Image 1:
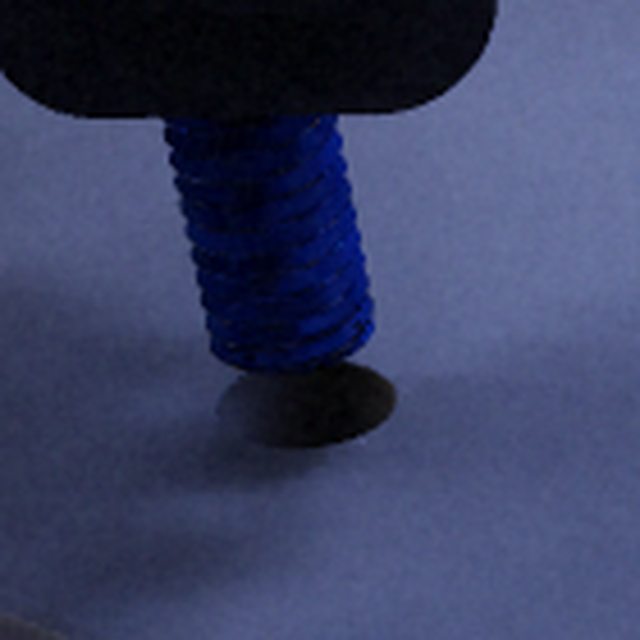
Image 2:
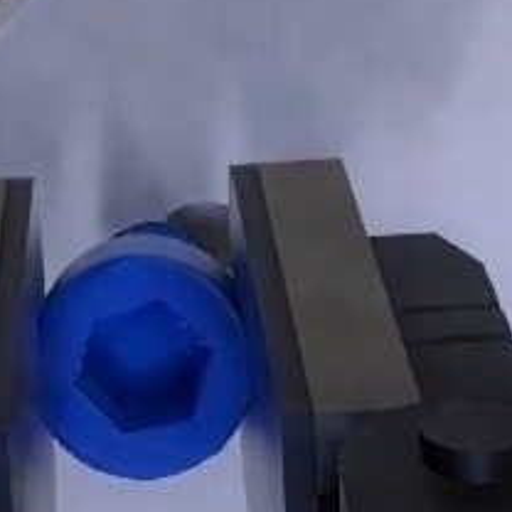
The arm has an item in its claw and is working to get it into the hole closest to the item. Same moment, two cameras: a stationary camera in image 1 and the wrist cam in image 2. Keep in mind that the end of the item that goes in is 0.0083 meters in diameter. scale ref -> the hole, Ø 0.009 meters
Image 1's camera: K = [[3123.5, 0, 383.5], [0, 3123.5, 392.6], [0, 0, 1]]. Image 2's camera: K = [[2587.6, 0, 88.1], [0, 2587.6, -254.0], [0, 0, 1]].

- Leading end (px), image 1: (294, 338)
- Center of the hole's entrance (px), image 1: (306, 400)
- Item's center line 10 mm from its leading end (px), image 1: (257, 158)
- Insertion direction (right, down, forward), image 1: [0.05, 0.87, 0.50]
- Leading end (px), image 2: (153, 281)
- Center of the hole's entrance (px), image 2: (207, 266)
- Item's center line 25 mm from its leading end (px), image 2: (141, 358)
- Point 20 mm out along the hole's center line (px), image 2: (204, 357)
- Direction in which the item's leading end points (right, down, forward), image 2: [0.05, 0.03, 1.00]
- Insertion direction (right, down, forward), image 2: [0.05, -0.09, 0.99]
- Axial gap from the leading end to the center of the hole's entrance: 5.6 mm
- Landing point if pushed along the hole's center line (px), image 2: (156, 258)
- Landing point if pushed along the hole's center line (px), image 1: (302, 437)
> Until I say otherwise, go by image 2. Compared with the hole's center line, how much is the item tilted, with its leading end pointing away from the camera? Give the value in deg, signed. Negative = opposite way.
6
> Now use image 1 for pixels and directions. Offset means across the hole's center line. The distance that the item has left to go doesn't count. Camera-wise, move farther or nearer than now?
Farther
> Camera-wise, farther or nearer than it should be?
Nearer
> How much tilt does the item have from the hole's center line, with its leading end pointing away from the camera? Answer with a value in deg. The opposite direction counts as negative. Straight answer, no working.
0
